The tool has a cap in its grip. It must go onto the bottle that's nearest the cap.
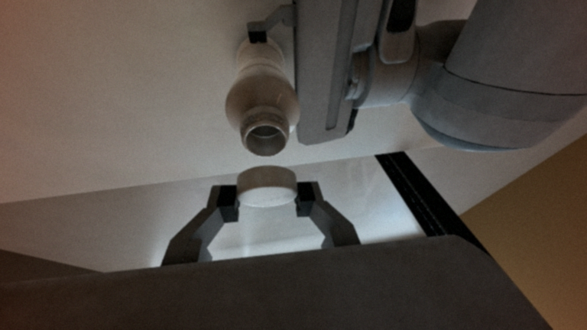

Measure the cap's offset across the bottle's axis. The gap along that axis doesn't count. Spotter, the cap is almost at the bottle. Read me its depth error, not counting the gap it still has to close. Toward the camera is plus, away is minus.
-6.5 mm

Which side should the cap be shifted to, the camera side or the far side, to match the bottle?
The camera side, 6.5 mm.

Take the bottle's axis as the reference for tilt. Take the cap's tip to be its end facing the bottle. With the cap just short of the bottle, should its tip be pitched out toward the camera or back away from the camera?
Back away from the camera

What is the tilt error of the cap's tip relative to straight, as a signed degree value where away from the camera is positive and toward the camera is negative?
-12.0°
